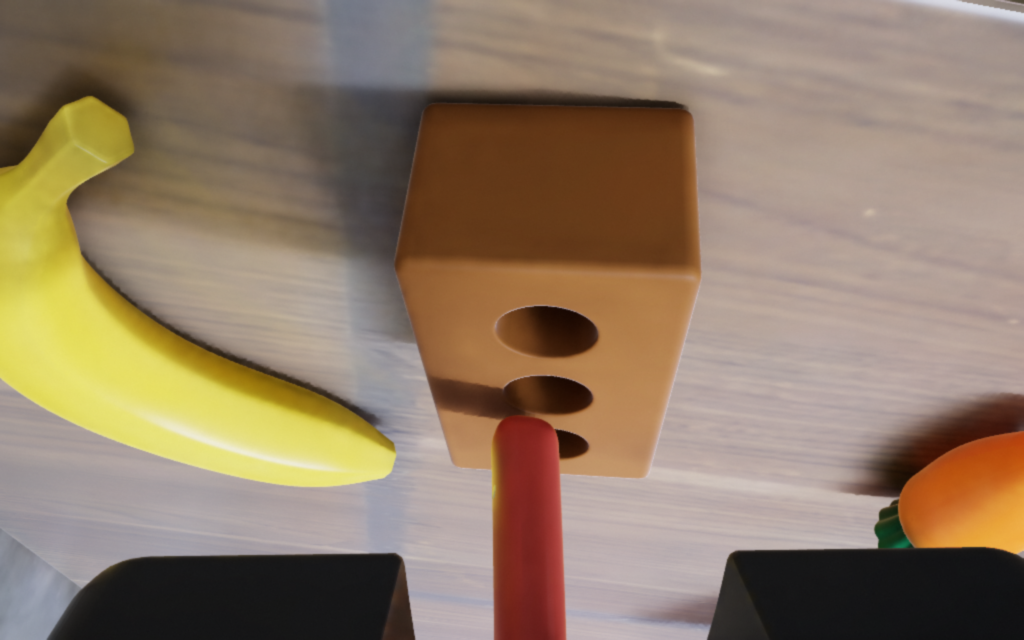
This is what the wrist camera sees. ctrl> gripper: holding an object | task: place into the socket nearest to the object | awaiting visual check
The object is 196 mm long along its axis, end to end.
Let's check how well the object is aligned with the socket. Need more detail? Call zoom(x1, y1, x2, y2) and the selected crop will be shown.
zoom(320, 250, 710, 640)
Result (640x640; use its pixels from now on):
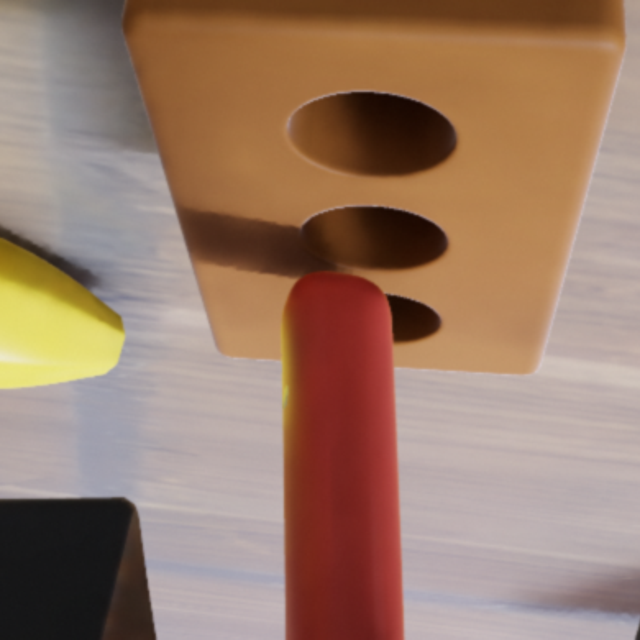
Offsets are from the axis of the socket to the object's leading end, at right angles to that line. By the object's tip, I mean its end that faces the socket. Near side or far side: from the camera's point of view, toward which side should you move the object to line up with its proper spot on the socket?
Near side
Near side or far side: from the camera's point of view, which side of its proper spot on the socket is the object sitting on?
Far side
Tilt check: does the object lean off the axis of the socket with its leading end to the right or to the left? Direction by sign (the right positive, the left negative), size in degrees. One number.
-1
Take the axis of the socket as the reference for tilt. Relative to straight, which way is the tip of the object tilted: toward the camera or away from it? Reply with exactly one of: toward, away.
away
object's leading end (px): (335, 286)
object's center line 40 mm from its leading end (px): (317, 564)
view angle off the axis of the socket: 64°
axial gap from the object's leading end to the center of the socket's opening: 4.2 mm
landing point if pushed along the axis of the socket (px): (337, 259)
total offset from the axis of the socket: 8.4 mm
